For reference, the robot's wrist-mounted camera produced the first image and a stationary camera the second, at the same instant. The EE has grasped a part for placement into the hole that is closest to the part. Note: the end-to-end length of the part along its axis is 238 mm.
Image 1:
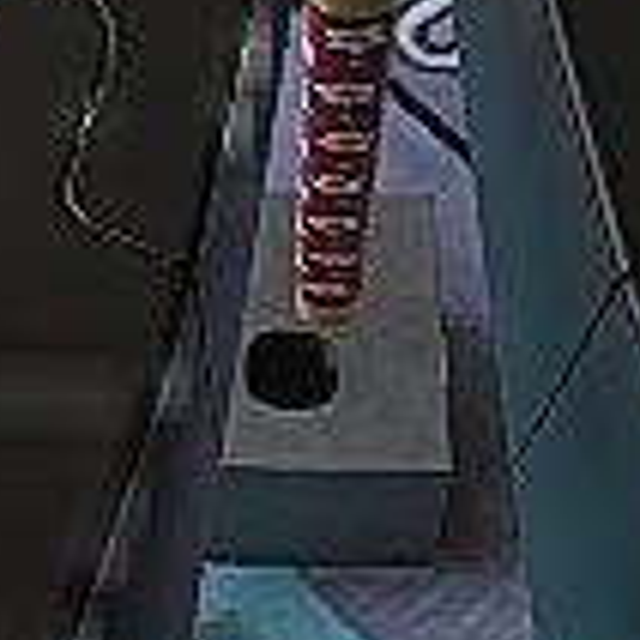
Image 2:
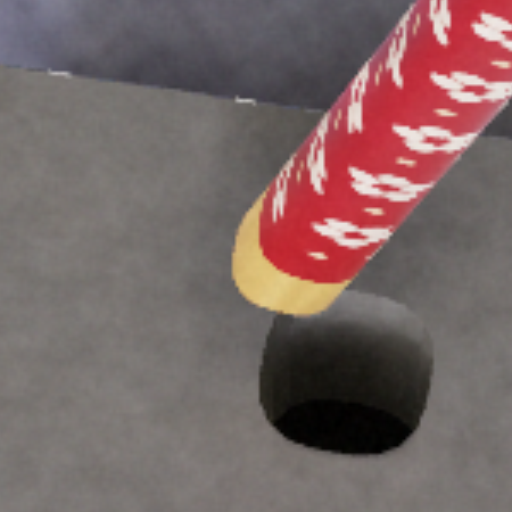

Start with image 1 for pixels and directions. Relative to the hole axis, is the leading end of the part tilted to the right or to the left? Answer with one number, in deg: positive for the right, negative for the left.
0
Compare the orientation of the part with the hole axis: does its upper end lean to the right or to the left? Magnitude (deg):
0 degrees
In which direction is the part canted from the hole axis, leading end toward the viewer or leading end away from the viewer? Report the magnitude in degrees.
away, 12 degrees
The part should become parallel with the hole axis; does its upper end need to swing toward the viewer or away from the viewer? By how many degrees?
away, 12 degrees
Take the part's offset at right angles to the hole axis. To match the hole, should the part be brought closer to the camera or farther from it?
Closer
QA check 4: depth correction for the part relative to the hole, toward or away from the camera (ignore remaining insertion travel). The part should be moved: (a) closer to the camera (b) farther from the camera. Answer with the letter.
a
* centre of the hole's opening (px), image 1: x=291, y=368
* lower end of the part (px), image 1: x=328, y=301
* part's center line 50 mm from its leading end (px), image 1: x=340, y=141
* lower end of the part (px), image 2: x=285, y=263
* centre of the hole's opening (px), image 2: x=346, y=371
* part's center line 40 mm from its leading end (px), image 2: x=428, y=92
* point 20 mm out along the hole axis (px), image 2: x=352, y=278
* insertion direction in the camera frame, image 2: [-0.04, 0.36, 0.93]
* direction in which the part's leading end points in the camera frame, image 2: [-0.24, 0.31, 0.92]
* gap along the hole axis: 8.9 mm
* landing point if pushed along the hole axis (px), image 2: x=283, y=304
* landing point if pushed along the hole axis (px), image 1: x=325, y=336
